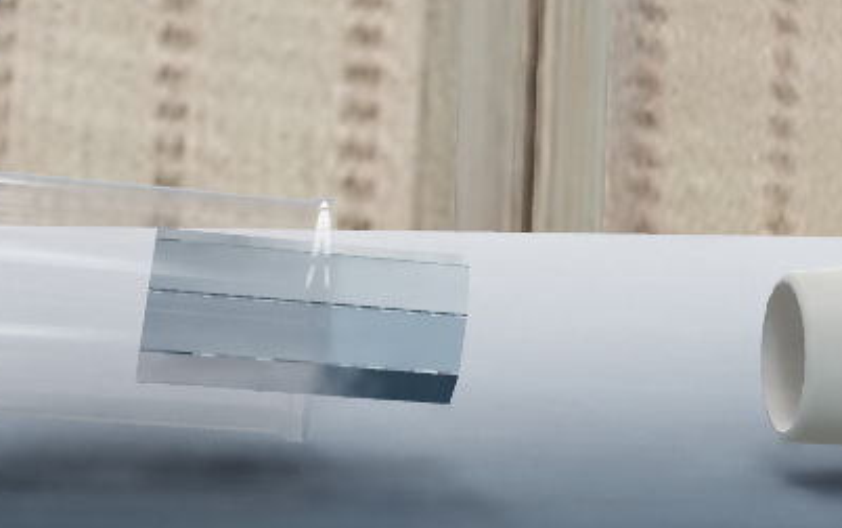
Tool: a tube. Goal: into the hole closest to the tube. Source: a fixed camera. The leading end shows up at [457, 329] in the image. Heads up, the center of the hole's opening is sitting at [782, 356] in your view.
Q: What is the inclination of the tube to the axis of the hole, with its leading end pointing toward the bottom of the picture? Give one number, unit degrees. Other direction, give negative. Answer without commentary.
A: 5

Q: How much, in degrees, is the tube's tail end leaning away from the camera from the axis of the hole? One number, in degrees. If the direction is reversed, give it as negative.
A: 3

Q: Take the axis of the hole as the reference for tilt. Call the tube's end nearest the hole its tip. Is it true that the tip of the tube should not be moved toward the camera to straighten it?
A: Yes

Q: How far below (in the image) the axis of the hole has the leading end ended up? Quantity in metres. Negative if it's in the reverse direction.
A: -0.0025
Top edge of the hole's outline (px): [783, 280]
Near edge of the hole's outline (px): [806, 356]
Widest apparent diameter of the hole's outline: 151 px
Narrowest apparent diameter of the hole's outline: 44 px
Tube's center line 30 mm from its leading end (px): [71, 297]
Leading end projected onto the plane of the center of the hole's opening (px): [786, 327]
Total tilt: 6°
